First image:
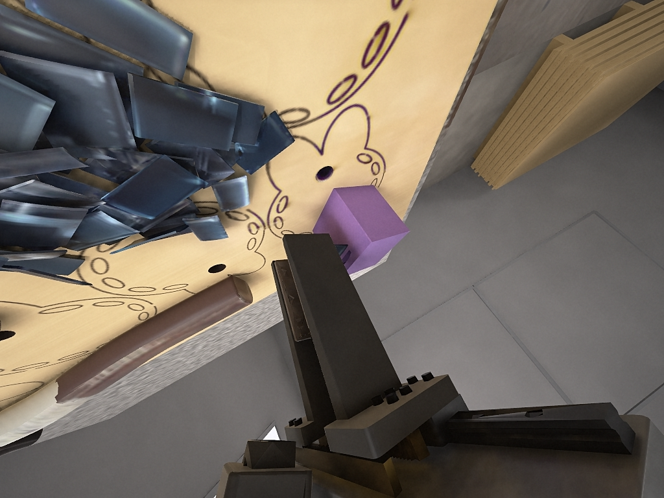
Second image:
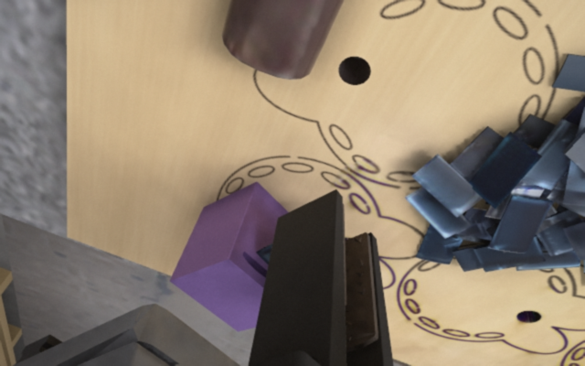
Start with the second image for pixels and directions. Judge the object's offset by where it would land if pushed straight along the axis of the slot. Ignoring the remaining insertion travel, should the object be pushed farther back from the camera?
No.

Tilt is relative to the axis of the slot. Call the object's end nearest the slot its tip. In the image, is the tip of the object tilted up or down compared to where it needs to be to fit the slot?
down

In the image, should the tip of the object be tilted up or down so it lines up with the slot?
up

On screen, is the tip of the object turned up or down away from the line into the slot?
down

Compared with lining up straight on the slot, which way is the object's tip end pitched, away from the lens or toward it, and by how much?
Toward the lens, 12°

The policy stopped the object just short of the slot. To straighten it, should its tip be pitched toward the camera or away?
Its tip should be pitched away from the camera.
